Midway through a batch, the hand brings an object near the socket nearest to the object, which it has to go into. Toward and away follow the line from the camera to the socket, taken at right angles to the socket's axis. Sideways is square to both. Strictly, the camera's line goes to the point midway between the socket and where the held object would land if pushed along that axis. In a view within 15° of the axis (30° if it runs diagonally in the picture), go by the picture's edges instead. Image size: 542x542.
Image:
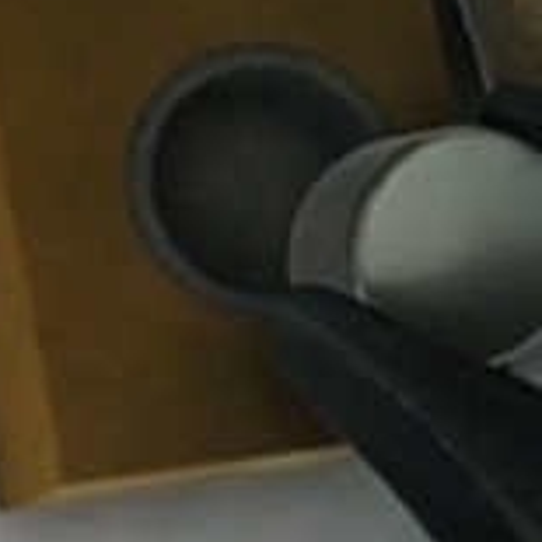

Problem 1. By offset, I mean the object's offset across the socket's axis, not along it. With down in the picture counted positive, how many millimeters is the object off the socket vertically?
22.1 mm
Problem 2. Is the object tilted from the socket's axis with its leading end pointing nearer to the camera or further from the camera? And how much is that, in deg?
0 degrees
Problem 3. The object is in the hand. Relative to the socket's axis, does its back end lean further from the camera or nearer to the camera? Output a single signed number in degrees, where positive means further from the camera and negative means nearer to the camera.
0
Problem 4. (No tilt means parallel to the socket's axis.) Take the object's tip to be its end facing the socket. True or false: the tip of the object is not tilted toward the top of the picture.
False
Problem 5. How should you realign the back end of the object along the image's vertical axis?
Tilt it up
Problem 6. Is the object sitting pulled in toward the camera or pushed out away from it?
Pushed out away from the camera, 8.2 mm.
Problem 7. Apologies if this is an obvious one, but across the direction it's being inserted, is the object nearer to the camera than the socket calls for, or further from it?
further
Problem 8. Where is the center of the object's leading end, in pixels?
(399, 259)
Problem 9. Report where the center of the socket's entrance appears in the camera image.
(267, 180)
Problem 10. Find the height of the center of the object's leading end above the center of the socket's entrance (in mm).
6.9 mm
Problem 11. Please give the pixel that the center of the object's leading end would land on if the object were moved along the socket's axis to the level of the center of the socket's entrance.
(376, 270)
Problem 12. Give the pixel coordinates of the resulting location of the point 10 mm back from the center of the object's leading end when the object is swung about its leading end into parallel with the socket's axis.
(434, 242)
